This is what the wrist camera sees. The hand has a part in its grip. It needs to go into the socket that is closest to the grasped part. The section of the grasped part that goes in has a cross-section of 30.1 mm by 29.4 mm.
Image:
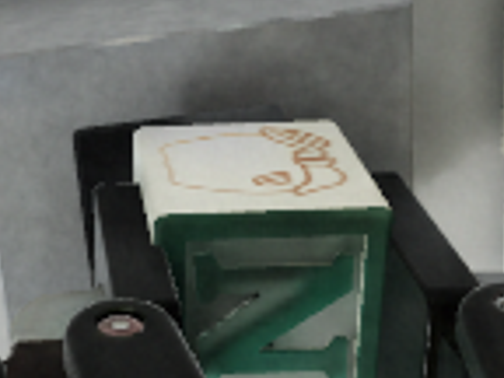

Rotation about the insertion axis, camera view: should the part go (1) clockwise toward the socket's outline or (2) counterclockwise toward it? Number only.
2
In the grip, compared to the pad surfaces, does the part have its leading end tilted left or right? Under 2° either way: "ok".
ok
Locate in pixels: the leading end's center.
(232, 214)
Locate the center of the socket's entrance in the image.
(185, 212)
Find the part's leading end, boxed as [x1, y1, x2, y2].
[132, 117, 336, 306]
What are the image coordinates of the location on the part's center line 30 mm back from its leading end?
(270, 319)
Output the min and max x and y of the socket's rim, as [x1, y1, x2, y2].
[71, 101, 293, 315]
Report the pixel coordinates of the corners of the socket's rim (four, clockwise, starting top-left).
(71, 129), (283, 101), (293, 290), (95, 315)
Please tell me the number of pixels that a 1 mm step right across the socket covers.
6.6
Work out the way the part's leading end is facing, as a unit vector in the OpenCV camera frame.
[-0.03, -0.40, 0.92]
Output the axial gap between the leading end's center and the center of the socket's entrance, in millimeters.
5.3 mm
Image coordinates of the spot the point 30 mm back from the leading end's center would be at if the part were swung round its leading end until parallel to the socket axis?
(271, 319)
